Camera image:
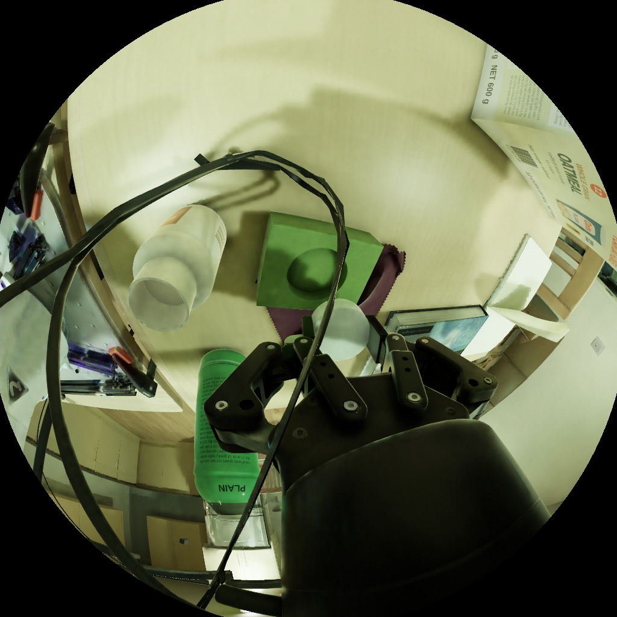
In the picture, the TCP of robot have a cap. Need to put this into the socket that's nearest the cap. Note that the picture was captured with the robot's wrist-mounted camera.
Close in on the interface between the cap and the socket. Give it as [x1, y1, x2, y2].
[250, 210, 400, 360]
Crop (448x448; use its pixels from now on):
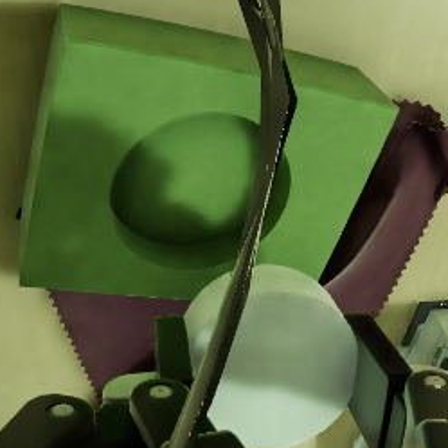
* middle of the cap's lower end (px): [260, 343]
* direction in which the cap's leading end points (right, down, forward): [-0.04, -0.37, 0.93]
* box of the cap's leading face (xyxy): [177, 264, 341, 414]
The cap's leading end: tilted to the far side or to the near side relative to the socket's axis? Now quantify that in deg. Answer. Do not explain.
far side, 22 deg
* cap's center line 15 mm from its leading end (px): [270, 370]
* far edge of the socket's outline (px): [228, 261]
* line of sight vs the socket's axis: 36 deg
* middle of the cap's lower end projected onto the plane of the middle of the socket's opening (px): [237, 284]
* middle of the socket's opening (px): [202, 196]
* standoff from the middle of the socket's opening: 24.2 mm
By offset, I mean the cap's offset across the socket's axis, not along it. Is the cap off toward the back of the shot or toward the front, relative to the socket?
Toward the back
